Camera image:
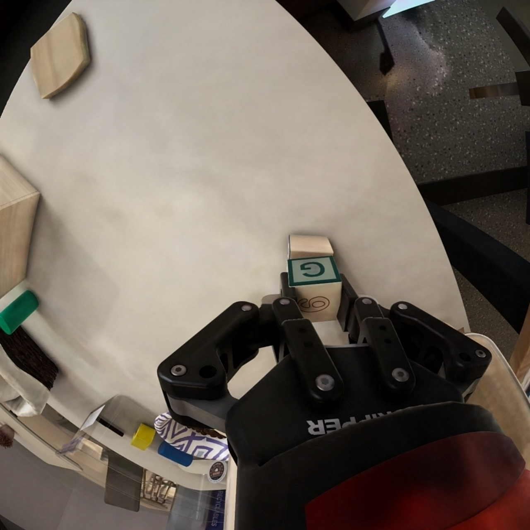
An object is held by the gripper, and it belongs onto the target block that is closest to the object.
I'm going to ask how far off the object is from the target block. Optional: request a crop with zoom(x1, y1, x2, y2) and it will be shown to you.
zoom(270, 220, 370, 320)
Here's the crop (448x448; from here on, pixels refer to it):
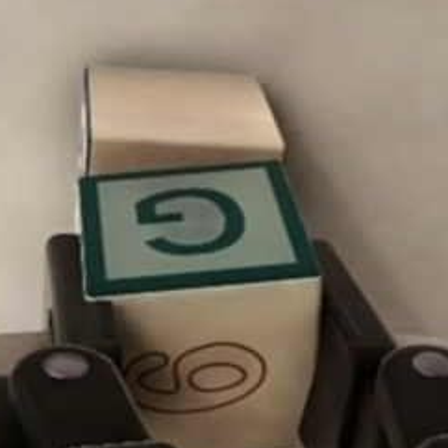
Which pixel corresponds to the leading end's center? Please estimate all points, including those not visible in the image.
(182, 251)
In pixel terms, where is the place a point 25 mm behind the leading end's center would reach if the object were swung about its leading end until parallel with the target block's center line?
(198, 343)
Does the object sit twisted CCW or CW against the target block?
It sits twisted 8° CCW.
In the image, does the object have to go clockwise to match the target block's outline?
Yes.
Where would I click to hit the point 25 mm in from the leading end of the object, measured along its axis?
(202, 354)
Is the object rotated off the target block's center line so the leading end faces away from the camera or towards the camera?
towards
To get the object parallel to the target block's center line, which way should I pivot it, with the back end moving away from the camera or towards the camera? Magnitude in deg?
towards, 4°
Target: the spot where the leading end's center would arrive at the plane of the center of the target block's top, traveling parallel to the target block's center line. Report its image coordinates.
(181, 241)
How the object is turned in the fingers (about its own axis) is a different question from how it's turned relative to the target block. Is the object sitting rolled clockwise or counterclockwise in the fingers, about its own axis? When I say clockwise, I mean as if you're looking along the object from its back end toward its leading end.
counterclockwise
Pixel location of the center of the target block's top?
(179, 230)
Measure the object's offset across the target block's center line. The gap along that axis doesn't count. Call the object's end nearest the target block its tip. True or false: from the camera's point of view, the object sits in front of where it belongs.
False
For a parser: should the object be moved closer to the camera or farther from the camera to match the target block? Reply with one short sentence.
It should be moved closer to the camera.
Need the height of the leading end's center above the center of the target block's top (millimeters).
2.9 mm
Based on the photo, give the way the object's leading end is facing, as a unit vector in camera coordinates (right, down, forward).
[0.03, -0.52, 0.86]
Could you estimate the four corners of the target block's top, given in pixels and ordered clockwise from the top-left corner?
(87, 134), (289, 146), (261, 318), (73, 309)
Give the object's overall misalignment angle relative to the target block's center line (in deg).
4°
